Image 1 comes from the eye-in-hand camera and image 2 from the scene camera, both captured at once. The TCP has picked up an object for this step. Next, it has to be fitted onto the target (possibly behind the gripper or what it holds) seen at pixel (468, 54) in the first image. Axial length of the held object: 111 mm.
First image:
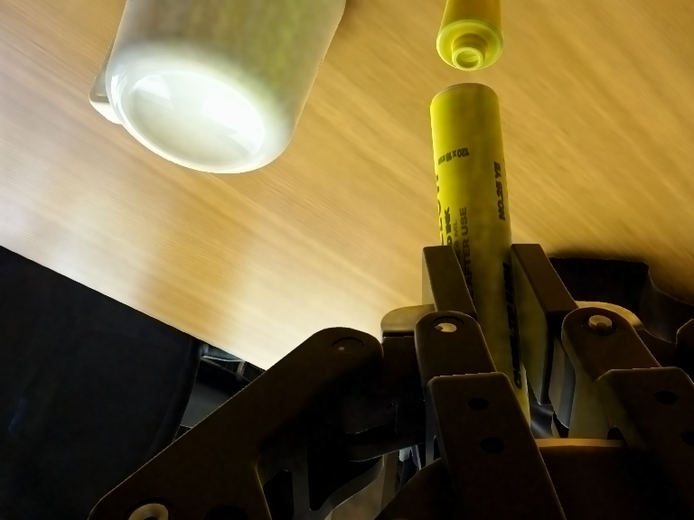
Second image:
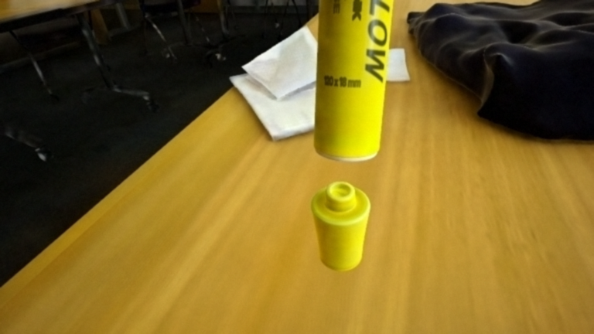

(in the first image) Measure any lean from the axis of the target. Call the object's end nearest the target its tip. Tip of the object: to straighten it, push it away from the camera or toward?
Away
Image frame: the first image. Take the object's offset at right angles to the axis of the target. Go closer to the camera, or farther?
Closer.
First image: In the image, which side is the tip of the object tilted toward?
Left
